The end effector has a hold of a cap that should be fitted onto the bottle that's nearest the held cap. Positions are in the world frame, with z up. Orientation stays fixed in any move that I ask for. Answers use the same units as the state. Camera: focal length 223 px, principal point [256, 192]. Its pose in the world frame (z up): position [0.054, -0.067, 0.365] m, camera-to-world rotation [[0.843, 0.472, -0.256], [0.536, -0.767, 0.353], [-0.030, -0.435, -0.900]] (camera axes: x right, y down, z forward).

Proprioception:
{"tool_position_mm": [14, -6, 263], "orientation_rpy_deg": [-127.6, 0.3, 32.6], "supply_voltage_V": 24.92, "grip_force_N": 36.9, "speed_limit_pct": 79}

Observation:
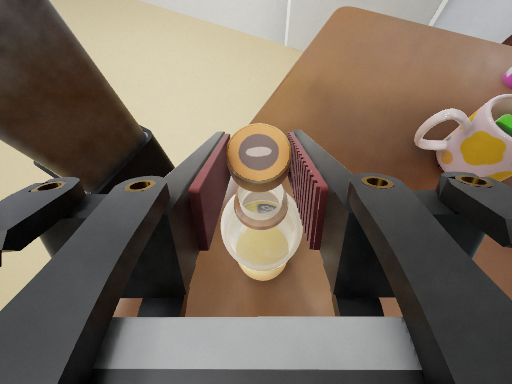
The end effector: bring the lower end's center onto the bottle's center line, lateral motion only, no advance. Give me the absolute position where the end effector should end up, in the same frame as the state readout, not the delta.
[20, -14, 263]
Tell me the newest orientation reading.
[-127.6, 0.3, 32.6]
